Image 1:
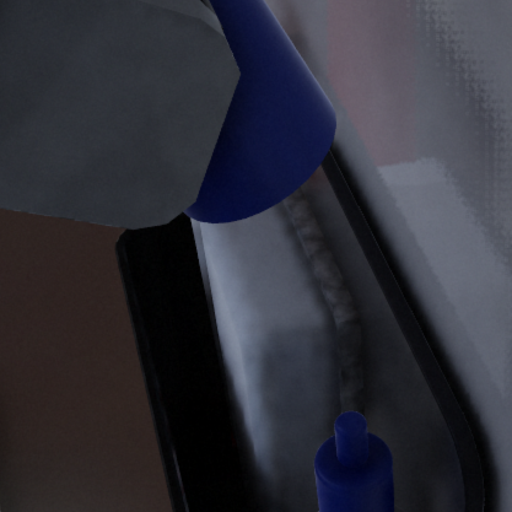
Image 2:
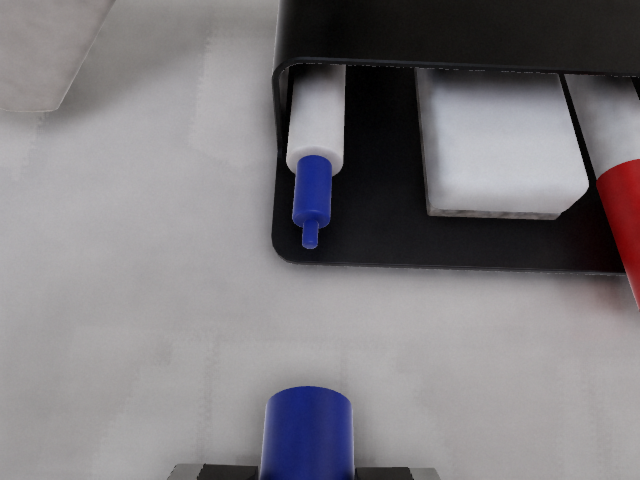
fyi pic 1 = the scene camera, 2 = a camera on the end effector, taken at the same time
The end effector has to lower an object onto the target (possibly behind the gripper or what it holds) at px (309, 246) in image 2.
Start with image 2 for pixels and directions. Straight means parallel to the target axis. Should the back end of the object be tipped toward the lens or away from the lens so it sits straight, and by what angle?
Away from the lens, 24°
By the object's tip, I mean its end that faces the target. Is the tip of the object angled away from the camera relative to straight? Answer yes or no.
yes
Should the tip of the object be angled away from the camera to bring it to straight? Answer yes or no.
no
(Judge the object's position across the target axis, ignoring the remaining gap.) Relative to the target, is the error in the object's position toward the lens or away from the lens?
Toward the lens
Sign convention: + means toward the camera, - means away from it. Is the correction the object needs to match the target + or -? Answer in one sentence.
The correction is -.
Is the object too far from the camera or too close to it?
Too close to the camera, by 8 mm.
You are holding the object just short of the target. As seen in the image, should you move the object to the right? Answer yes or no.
No
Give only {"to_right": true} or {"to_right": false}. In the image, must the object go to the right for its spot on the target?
{"to_right": false}
